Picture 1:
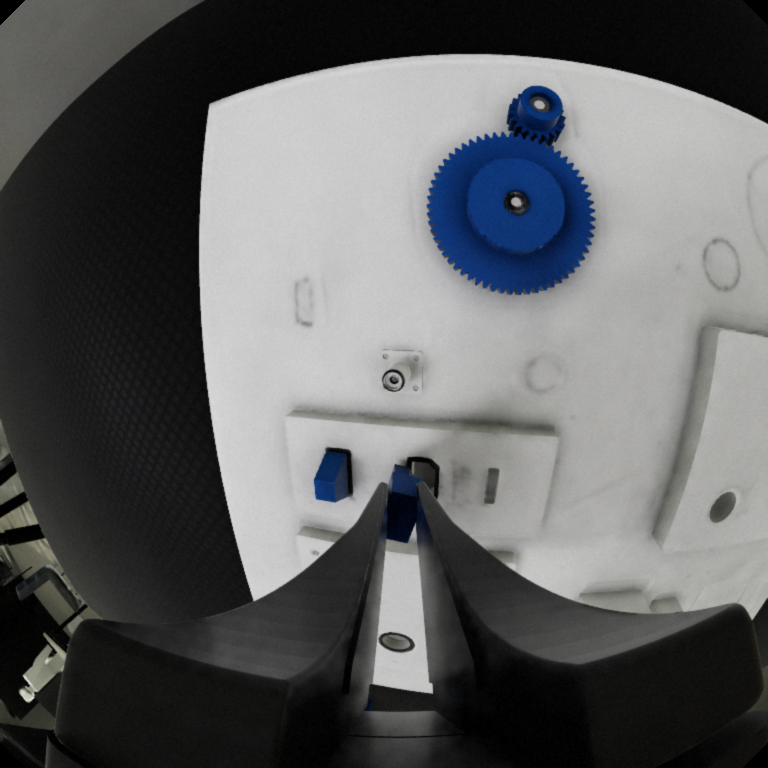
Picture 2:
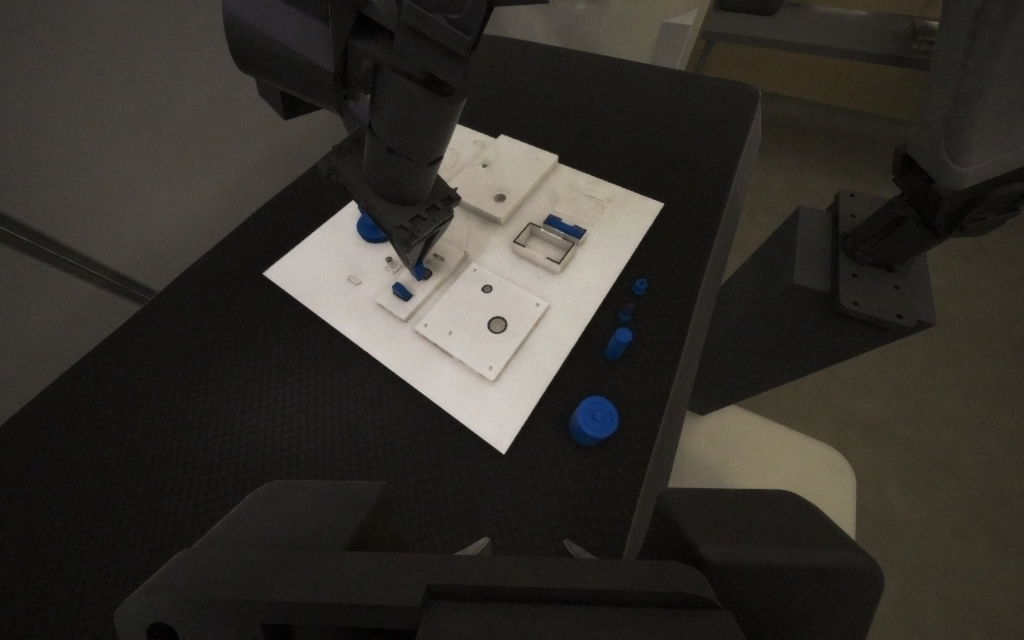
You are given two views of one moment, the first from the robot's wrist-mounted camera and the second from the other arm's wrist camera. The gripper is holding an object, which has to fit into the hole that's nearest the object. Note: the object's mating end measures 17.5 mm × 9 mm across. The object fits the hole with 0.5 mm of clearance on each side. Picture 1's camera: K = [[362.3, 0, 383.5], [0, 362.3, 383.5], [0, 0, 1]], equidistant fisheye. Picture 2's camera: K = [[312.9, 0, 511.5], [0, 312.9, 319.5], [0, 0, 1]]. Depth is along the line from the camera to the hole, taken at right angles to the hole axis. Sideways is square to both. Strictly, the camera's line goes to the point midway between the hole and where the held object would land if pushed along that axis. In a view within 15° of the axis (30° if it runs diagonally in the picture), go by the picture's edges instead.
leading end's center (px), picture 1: (399, 484)
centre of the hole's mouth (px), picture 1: (422, 482)
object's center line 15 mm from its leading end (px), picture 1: (399, 503)
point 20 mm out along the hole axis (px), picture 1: (415, 508)
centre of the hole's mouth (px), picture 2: (423, 272)
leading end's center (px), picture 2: (417, 275)
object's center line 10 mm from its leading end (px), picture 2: (416, 269)
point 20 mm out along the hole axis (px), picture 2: (418, 262)
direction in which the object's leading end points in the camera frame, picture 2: [-0.06, 0.61, 0.79]
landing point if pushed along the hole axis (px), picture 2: (418, 277)
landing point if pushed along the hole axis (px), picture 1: (401, 480)
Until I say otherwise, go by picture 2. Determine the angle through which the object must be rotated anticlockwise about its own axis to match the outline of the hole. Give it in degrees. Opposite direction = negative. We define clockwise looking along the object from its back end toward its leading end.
15
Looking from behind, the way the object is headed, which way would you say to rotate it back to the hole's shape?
Counterclockwise.
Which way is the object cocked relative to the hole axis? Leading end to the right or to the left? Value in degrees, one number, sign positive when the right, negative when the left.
-10
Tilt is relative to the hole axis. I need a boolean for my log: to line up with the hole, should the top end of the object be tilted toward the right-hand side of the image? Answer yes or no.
no
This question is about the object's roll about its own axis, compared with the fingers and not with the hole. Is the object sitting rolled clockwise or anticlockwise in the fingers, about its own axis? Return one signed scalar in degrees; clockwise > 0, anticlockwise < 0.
15
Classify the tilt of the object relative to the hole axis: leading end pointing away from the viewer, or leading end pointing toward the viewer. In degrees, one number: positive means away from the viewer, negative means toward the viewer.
-6
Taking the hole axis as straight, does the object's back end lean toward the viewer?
no
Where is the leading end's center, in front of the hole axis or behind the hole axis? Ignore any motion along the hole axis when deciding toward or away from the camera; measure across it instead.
in front
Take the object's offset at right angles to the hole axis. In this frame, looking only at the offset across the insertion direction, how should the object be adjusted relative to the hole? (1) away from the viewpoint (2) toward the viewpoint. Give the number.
1
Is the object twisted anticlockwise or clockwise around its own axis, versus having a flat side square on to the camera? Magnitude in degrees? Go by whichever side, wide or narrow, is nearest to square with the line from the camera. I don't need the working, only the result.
21° anticlockwise
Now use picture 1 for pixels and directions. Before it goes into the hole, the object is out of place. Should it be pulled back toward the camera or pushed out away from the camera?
Pulled back
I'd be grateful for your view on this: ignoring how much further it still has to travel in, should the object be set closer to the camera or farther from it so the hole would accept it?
closer
